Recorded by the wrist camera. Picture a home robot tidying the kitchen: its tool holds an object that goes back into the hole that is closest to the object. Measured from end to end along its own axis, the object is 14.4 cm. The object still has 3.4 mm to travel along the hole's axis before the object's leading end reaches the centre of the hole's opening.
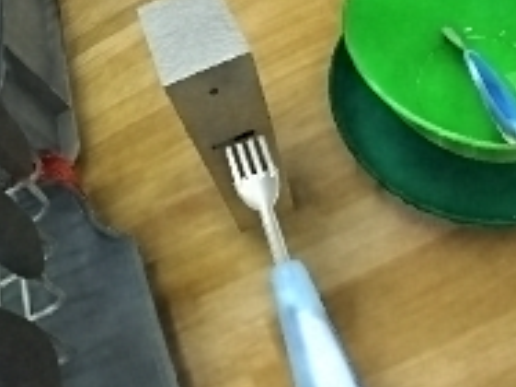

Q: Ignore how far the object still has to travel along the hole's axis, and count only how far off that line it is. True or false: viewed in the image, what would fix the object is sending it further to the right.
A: False
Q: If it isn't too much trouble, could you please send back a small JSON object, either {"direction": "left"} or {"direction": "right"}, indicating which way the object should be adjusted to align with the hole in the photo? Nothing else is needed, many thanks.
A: {"direction": "left"}
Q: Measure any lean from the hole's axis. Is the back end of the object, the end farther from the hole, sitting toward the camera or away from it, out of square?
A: Away from it
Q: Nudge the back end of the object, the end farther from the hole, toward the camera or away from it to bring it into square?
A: Toward the camera
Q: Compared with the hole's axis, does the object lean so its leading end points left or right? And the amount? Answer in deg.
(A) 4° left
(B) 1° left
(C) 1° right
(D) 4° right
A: D
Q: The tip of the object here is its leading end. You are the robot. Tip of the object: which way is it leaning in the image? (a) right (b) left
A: a
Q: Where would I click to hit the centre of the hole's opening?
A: (233, 139)
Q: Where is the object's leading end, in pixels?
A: (243, 141)
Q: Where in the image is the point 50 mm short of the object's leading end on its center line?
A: (279, 249)
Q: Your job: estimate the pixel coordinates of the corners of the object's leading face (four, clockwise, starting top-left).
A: (224, 147), (263, 134), (263, 135), (224, 149)
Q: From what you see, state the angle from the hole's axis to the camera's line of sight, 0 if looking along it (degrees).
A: 54°
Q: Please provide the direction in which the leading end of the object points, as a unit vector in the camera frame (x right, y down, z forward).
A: [-0.26, -0.90, 0.34]
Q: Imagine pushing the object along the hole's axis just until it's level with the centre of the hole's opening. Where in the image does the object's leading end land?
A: (241, 135)
